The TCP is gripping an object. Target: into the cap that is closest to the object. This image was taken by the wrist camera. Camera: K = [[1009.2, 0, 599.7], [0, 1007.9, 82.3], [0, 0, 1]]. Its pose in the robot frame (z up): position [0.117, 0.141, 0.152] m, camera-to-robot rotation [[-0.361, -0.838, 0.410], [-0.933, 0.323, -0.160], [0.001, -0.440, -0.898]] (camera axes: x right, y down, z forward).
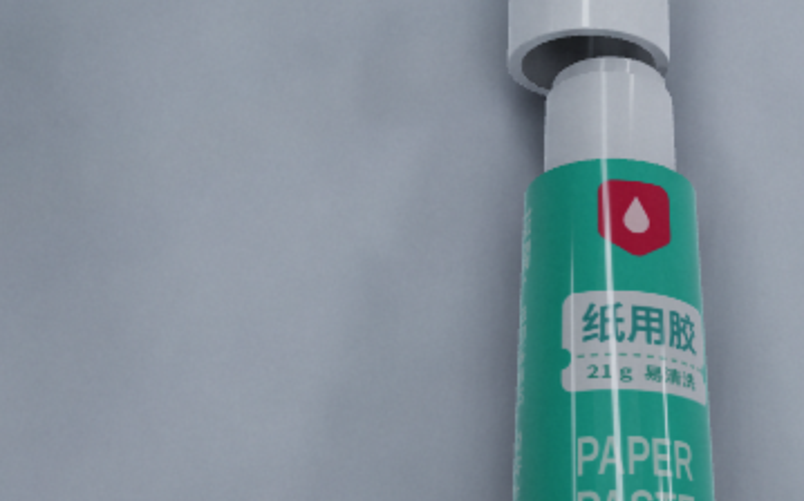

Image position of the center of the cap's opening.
(588, 67)
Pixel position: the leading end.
(608, 87)
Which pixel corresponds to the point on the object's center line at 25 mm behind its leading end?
(610, 235)
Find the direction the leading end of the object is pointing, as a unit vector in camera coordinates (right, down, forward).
[-0.01, -0.84, 0.54]
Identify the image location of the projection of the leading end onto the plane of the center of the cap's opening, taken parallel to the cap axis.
(608, 73)
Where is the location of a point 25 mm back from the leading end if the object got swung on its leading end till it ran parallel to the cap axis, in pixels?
(609, 242)
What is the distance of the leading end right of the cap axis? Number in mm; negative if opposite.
3
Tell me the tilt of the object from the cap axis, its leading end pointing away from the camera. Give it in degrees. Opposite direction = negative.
7
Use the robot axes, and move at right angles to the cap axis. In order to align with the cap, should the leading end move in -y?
No
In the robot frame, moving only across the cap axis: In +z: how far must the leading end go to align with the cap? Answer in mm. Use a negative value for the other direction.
2
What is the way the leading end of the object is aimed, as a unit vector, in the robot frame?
[0.93, -0.35, -0.12]
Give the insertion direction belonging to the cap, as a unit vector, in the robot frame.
[0.93, -0.36, 0.00]
